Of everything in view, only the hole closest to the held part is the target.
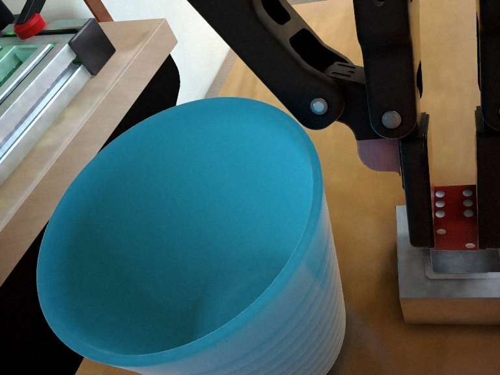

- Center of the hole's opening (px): (464, 243)
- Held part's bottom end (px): (456, 232)
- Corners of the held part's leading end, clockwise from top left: (431, 213), (481, 212), (484, 252), (430, 251)
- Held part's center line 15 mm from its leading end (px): (453, 204)
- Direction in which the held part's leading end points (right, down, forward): [0.36, 0.63, 0.69]
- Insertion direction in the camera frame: [0.34, 0.59, 0.73]
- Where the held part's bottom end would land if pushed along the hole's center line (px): (456, 237)
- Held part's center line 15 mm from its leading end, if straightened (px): (455, 206)
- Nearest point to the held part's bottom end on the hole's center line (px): (464, 237)
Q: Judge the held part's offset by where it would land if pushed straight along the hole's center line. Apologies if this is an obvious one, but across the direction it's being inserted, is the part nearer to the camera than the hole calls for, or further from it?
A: further
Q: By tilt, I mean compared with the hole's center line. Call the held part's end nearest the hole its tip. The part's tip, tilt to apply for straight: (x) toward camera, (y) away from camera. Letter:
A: y
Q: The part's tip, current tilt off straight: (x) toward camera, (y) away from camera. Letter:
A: x
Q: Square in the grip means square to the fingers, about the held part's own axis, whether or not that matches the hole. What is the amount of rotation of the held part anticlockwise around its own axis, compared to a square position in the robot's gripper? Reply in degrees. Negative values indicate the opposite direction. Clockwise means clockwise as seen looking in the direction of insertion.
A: 1
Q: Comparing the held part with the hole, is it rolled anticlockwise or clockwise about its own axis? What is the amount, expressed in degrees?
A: Clockwise, 5 degrees
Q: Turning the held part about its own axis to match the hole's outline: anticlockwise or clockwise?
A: Anticlockwise
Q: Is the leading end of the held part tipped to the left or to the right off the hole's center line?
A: Right
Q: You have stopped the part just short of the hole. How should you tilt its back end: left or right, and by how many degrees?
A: Right, 2°
